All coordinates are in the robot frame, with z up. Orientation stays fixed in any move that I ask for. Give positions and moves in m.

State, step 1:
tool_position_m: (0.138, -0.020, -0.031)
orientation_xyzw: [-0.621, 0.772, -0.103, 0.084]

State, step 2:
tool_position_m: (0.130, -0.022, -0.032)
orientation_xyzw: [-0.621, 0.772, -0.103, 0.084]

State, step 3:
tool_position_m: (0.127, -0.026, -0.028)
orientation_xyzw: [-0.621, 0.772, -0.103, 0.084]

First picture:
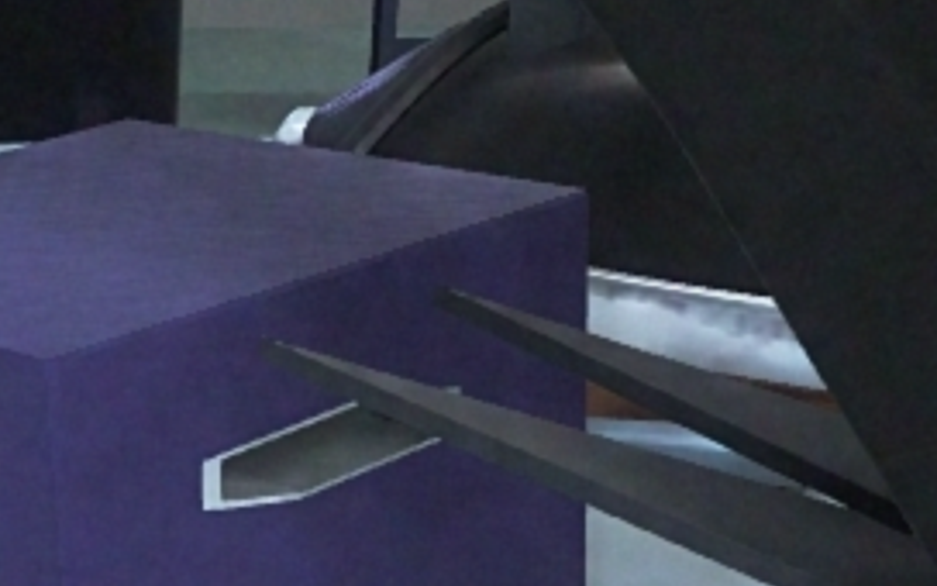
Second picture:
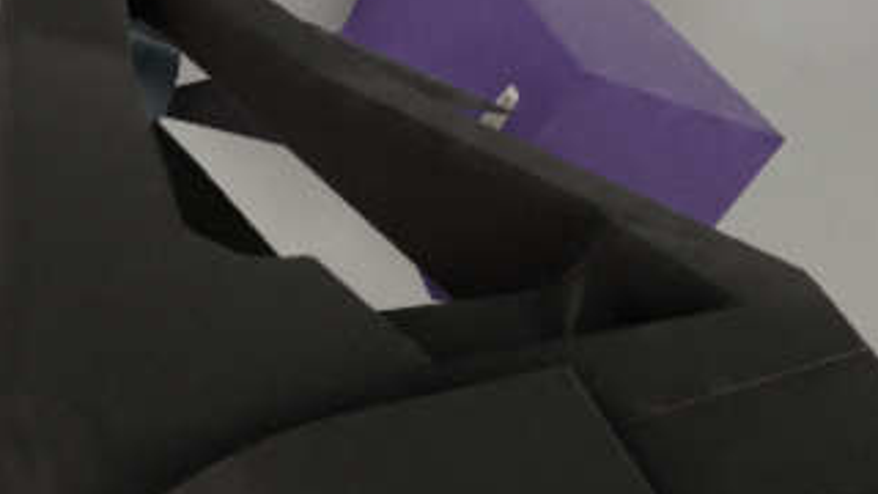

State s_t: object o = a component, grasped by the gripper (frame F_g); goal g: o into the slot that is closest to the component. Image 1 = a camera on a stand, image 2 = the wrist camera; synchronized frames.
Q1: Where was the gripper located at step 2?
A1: (0.130, -0.022, -0.032)
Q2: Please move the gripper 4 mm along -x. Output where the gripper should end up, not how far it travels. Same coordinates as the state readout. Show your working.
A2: Now at (0.127, -0.026, -0.028)
Move by (-0.004, 0.000, 0.000)
x: 0.127 - 0.004 = 0.123
y: -0.026 + 0.000 = -0.026
z: -0.028 + 0.000 = -0.028
So: (0.123, -0.026, -0.028)
